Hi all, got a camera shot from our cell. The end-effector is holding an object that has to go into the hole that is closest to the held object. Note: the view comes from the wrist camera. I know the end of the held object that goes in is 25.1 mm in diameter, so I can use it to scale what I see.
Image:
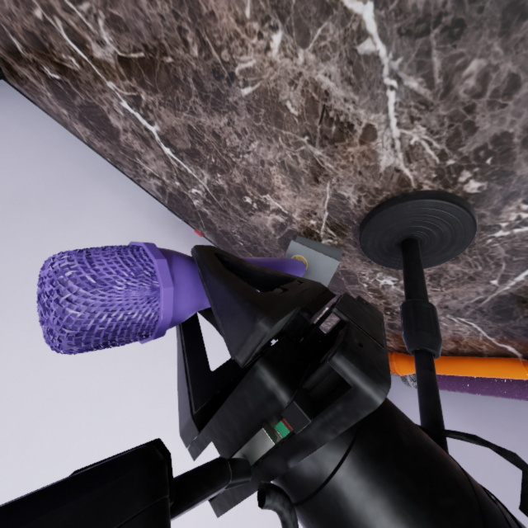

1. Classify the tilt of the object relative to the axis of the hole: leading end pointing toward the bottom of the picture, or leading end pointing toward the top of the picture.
down
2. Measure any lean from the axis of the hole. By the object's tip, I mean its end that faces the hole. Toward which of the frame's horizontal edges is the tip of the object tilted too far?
Toward the bottom edge
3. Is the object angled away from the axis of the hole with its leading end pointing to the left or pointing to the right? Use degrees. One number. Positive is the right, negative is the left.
12.0
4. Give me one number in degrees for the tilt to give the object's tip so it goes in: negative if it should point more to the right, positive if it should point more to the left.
+12.0°
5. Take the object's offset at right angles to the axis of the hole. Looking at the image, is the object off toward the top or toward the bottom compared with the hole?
It's off toward the bottom of the image.
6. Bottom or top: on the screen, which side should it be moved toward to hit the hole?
top
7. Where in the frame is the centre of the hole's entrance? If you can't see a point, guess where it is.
(297, 264)
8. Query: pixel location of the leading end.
(298, 268)
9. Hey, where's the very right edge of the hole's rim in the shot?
(306, 265)
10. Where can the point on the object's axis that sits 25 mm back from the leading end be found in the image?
(290, 269)
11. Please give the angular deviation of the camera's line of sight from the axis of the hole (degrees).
11.9
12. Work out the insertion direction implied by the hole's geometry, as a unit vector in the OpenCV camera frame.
[0.36, -0.09, 0.93]
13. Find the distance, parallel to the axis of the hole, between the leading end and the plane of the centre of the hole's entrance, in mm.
Hard to tell from nearly end-on: probably 0 to 19 mm. A side view would help.
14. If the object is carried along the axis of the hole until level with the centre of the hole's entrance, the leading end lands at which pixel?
(299, 267)
